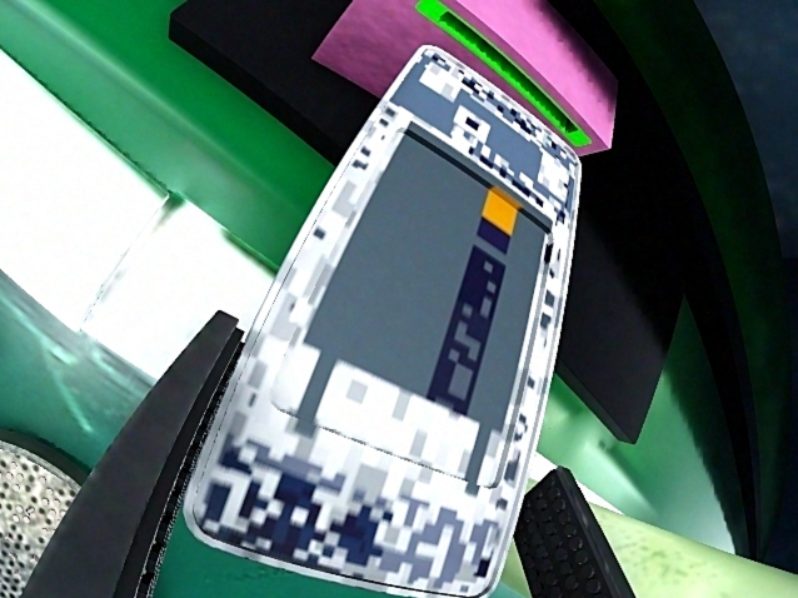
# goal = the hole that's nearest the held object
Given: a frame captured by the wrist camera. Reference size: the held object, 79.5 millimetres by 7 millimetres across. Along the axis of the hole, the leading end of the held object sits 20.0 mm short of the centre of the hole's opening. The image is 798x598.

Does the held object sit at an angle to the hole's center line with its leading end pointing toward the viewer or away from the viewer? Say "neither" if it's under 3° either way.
Away
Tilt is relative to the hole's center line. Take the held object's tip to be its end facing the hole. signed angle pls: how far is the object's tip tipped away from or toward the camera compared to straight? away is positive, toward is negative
+14°
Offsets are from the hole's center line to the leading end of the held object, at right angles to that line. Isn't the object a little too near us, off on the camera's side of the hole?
Yes
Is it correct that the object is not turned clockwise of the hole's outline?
Yes
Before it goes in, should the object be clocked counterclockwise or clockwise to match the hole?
clockwise
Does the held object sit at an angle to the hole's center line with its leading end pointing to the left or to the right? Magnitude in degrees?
0°
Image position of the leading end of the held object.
(506, 102)
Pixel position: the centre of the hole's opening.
(514, 75)
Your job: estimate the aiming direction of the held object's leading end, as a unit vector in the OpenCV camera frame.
[0.30, -0.90, 0.32]
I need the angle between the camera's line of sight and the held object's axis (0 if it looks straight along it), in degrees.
33
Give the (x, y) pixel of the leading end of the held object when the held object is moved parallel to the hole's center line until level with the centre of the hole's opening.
(516, 72)
